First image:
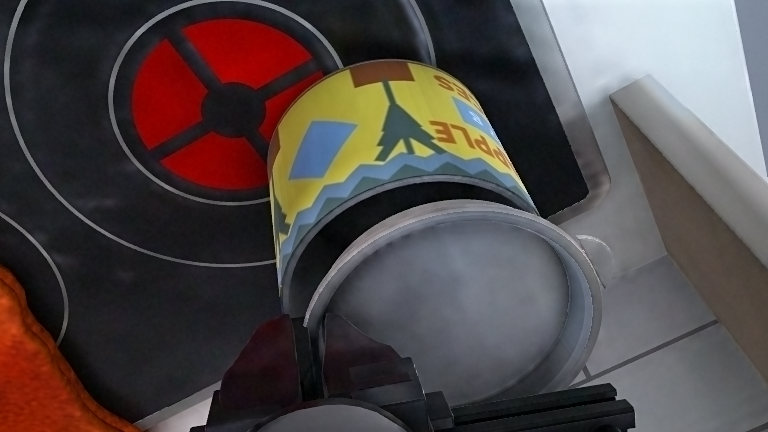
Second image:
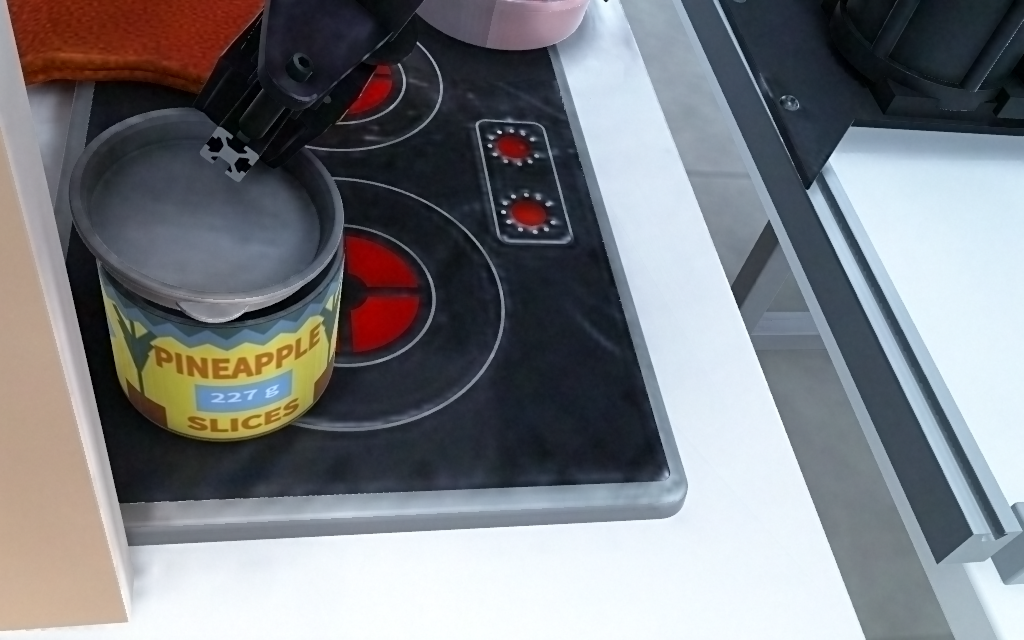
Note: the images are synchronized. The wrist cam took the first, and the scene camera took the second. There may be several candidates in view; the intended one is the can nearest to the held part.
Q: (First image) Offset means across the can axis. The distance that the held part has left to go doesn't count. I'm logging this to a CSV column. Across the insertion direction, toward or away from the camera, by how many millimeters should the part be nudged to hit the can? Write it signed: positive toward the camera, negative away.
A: 2.5
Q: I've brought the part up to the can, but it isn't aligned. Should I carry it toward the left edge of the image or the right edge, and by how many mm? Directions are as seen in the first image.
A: The left edge, 4.0 mm
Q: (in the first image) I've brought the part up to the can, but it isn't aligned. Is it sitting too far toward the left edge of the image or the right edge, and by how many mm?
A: The right edge, 4.0 mm
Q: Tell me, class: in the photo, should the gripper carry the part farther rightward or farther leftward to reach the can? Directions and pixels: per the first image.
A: It should carry it farther leftward.
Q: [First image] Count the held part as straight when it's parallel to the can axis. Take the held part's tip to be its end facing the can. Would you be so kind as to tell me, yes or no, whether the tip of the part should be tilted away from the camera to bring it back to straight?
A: No
